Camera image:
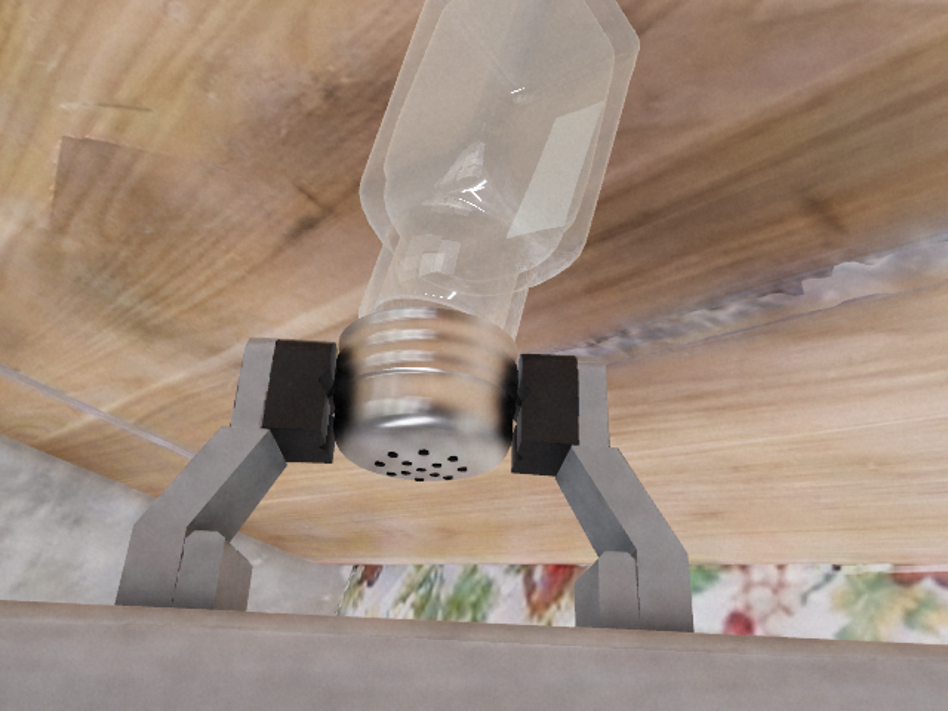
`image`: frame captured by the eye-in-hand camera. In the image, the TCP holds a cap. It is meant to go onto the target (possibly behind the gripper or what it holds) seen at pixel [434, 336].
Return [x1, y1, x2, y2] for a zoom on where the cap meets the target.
[240, 140, 570, 470]
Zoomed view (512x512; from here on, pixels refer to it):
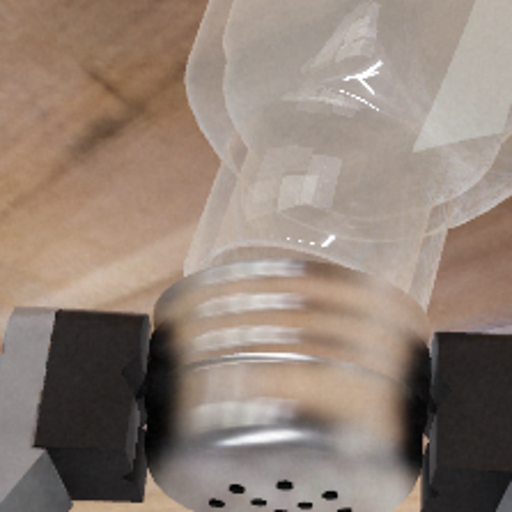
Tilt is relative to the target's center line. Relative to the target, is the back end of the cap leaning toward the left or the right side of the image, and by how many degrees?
Toward the right side, 12 degrees
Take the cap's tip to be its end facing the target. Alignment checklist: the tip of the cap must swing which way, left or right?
right
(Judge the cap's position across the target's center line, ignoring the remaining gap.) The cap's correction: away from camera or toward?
Away from the camera.
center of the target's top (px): x=301, y=304
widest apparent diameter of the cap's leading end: 278 px
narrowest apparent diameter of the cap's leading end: 127 px
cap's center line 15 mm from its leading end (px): x=284, y=448
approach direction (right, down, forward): [0.24, -0.86, 0.45]
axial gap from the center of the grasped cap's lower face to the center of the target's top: 0.5 cm
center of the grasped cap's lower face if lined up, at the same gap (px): x=289, y=342
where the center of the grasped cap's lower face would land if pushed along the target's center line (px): x=304, y=290
